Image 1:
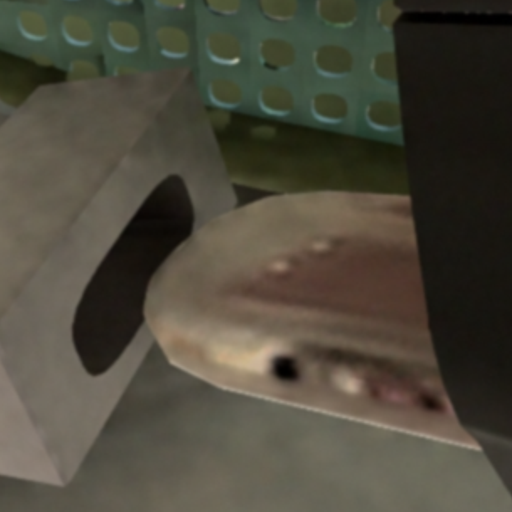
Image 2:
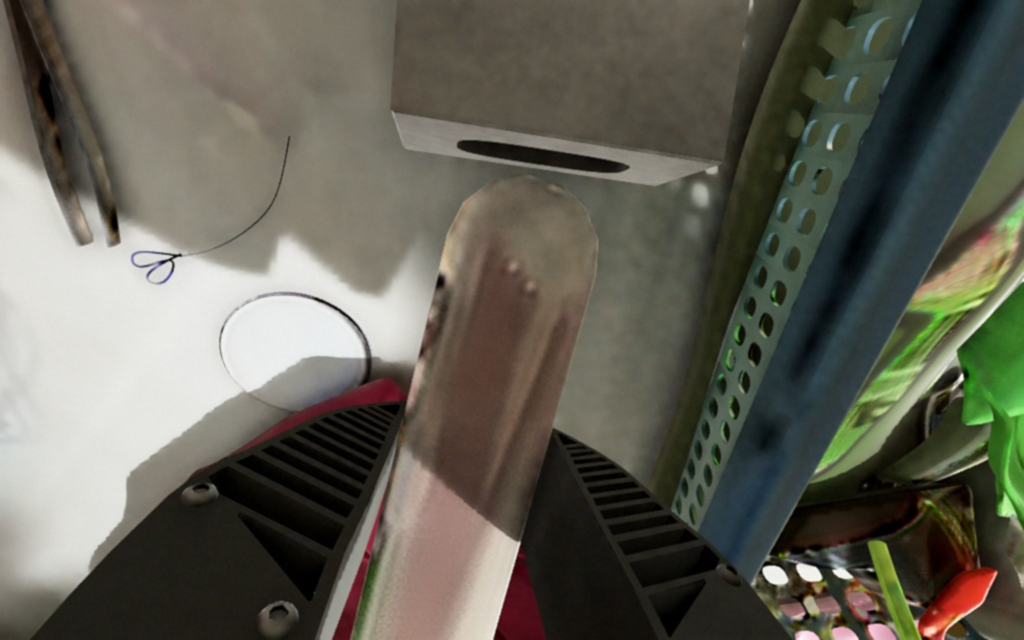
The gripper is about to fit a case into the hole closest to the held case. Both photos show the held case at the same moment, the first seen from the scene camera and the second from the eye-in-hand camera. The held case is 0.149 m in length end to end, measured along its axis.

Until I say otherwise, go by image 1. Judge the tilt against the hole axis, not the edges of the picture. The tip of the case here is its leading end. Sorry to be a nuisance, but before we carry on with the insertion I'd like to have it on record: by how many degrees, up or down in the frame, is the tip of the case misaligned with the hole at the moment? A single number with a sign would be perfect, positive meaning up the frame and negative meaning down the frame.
+6°
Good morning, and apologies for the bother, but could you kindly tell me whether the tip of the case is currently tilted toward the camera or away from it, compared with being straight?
Away
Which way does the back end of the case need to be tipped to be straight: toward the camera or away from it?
The back end needs to be tipped away from the camera.
